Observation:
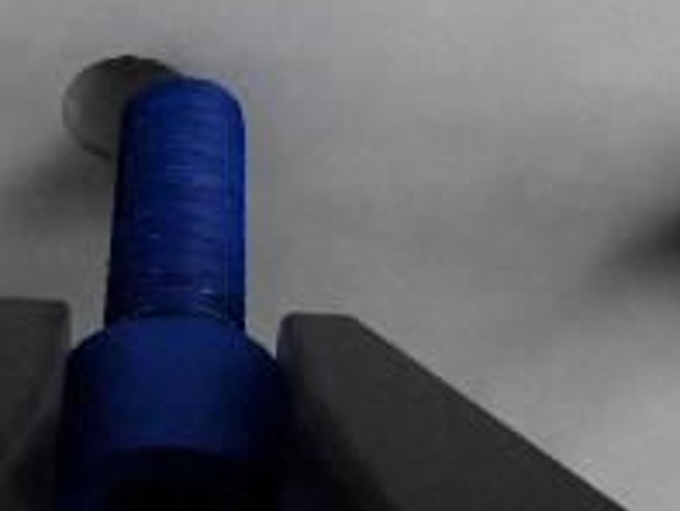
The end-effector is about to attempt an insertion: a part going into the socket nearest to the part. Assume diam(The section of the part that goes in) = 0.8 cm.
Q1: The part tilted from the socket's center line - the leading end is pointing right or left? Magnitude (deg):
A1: 0°
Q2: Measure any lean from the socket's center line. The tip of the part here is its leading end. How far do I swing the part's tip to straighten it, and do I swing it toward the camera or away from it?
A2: 5°, away from the camera
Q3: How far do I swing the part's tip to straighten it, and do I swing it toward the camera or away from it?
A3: 5°, away from the camera
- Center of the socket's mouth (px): (131, 113)
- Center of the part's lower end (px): (183, 122)
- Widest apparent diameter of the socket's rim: 138 px
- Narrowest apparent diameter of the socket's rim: 105 px
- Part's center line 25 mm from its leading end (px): (168, 459)
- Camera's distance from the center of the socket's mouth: 9.4 cm
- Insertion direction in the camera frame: [0.00, -0.64, 0.77]
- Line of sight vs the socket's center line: 40°
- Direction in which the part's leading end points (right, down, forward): [0.01, -0.71, 0.71]
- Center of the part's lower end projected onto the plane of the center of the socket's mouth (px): (183, 114)
